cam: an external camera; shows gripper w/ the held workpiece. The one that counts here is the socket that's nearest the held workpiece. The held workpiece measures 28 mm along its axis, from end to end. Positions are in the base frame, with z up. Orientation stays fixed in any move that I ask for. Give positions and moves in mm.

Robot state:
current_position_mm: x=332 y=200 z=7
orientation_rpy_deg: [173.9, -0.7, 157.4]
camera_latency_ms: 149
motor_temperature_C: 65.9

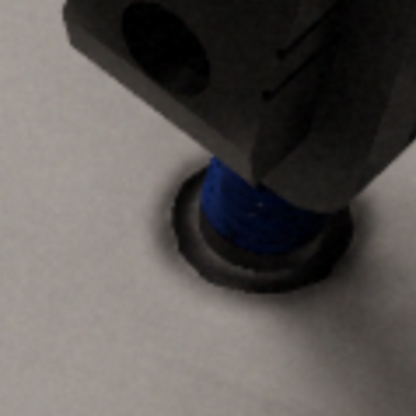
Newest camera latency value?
149 ms
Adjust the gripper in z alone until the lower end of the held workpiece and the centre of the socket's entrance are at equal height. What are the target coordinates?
x=332 y=200 z=6
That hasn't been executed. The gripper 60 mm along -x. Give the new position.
x=272 y=200 z=7
